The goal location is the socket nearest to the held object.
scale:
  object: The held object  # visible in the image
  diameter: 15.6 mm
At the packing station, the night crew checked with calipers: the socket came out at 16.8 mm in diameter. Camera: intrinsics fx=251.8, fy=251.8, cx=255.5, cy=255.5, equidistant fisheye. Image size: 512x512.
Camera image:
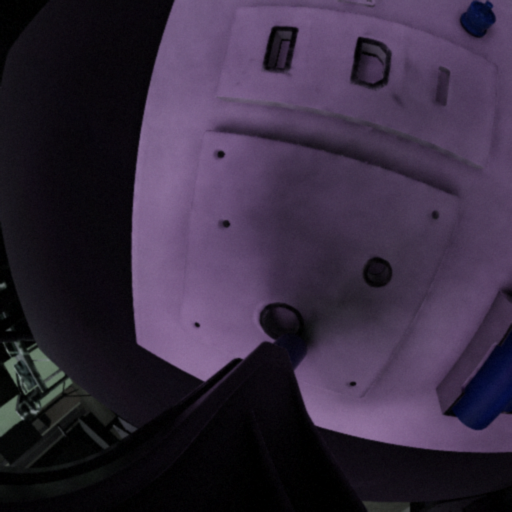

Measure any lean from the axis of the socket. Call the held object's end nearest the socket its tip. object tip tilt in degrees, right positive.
13
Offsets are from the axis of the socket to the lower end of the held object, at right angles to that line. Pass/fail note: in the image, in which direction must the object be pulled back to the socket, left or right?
Left
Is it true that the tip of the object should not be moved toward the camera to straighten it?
No
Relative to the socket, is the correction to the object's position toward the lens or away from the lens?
Toward the lens
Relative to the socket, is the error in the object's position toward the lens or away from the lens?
Away from the lens
